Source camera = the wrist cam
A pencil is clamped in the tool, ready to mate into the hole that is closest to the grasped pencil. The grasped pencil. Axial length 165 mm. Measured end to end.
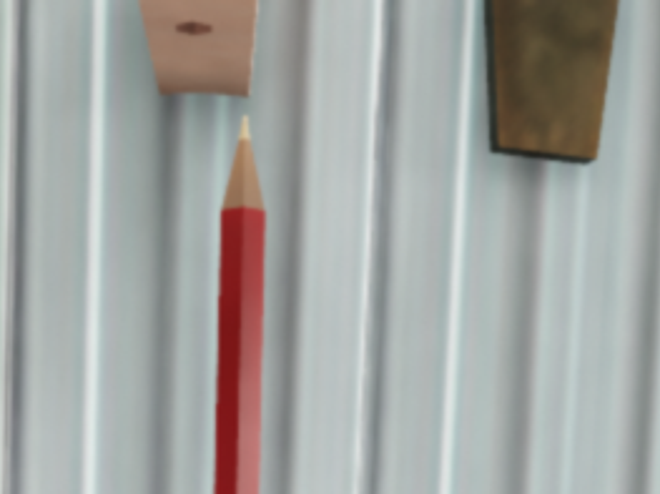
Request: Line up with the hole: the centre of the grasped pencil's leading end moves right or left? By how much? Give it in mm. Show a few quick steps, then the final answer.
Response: Leading end at (244, 116), hole at (193, 28)
Gap along the axis ≈ 13.6 mm
Pushed straight in, it lands at (248, 29)
Its miss has a component of 54.5 px right
Scale that way ≈ 6.21 px/mm
Offset = 54.5 / 6.21 = 8.8 mm
Answer: left, 8.8 mm
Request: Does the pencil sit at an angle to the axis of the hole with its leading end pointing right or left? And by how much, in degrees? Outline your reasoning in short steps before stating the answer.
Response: Leading end at (244, 116)
50 mm back along its center line: (238, 423)
If it were straight, that would be at (233, 424)
The difference has a component of 3.8 px right
At about 6.12 px/mm, that's 3.8 / 6.12 = 0.6 mm
Its rear end leans asin(0.6 / 50) = 1° that way, so its leading end points left
Answer: left, 1°
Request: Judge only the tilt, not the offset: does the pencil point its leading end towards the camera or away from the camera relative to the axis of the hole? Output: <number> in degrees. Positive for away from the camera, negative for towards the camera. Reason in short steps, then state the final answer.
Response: If it were straight, the pencil would be seen about 76° from end-on
It's seen about 69° from end-on
Its rear end leans 76 - 69 = 7° towards the camera, so its leading end points away from the camera
Answer: 7
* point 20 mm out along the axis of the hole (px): (189, 155)
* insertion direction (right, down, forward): [0.04, -0.99, -0.09]
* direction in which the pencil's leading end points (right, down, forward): [0.02, -1.00, 0.03]
